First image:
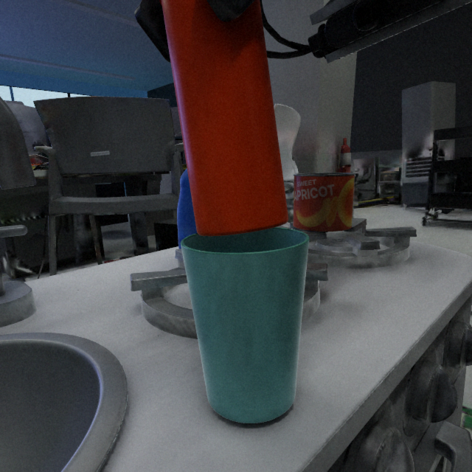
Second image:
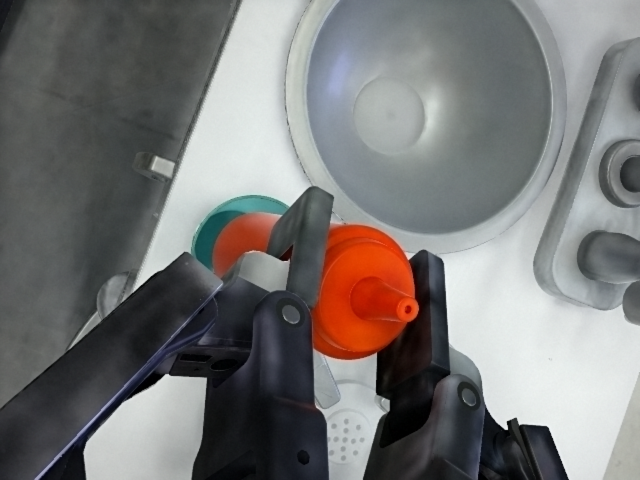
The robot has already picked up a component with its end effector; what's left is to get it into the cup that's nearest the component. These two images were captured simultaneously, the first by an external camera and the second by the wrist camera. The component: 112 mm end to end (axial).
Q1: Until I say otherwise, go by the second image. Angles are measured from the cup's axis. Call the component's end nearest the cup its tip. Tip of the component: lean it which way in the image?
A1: Right

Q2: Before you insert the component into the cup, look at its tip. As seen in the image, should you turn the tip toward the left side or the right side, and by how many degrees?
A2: The right side, 6.8 degrees
